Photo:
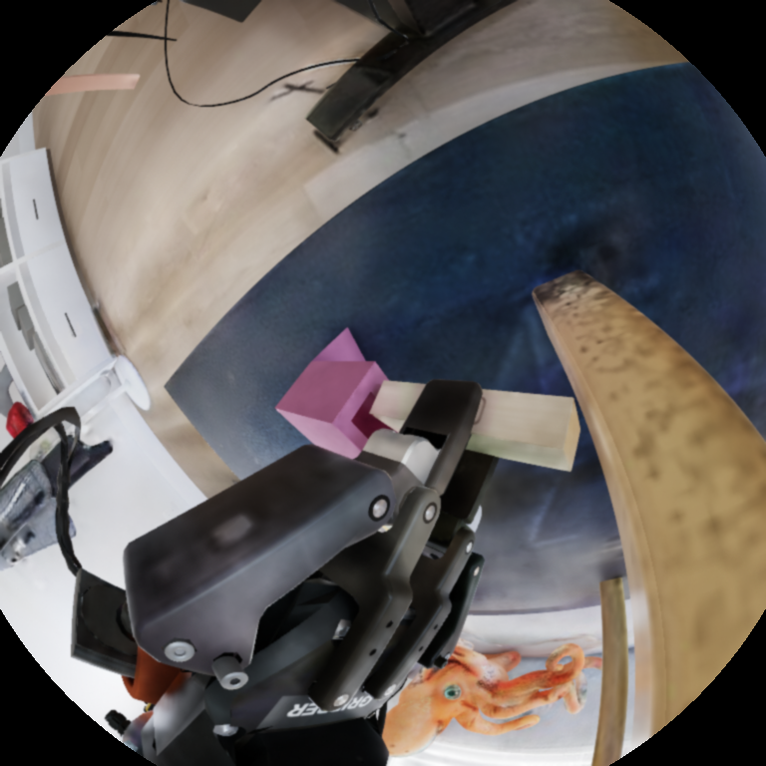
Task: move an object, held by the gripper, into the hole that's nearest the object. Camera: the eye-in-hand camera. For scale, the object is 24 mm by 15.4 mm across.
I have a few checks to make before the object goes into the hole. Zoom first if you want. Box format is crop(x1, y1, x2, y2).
crop(340, 260, 640, 560)
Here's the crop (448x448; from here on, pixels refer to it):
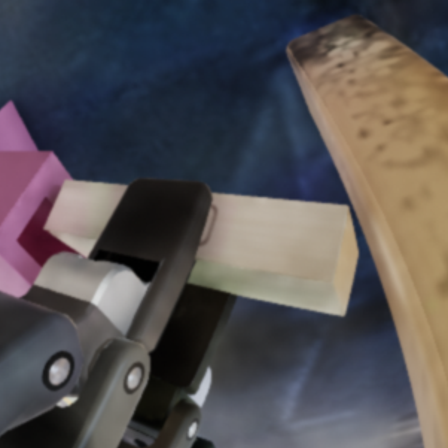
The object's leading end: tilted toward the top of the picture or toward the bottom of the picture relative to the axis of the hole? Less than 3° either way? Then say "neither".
neither
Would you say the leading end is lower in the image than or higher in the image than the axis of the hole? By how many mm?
7.4 mm higher
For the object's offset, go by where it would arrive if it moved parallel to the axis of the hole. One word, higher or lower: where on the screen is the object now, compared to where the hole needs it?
higher
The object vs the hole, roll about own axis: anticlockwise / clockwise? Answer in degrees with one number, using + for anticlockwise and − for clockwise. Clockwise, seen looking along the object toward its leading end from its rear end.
+12
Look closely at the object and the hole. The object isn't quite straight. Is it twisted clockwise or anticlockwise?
anticlockwise
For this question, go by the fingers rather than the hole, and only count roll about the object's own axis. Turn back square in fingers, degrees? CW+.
+12°
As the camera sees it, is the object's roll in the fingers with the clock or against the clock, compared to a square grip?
against the clock
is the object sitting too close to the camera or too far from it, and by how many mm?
too far from the camera, 2.7 mm
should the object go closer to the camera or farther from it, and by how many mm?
closer to the camera, 2.7 mm
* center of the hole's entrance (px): (53, 243)
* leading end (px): (79, 222)
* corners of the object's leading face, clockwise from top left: (64, 178), (111, 216), (92, 261), (42, 228)
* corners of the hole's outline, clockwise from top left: (45, 195), (86, 246), (61, 288), (16, 240)
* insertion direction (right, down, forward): [-0.72, -0.05, 0.70]
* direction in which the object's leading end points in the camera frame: [-0.69, -0.07, 0.72]
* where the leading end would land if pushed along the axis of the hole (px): (64, 220)
